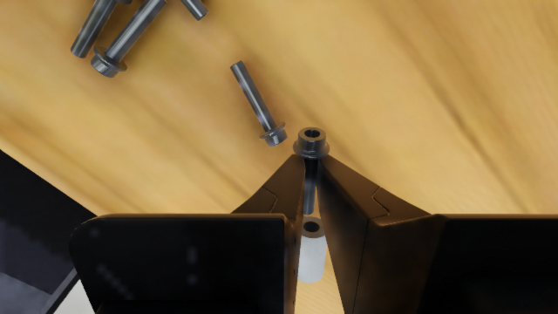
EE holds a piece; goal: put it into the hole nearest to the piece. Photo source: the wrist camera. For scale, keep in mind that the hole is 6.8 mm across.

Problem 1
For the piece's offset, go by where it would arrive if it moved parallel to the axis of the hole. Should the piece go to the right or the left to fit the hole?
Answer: It should go to the right.
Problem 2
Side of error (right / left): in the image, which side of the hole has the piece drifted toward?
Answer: Left
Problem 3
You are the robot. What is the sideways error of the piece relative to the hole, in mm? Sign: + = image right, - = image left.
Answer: -2 mm
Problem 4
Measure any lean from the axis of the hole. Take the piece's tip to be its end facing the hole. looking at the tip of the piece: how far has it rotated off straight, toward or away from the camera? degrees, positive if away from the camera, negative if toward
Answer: +10°
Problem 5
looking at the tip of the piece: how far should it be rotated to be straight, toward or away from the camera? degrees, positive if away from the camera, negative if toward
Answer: -10°
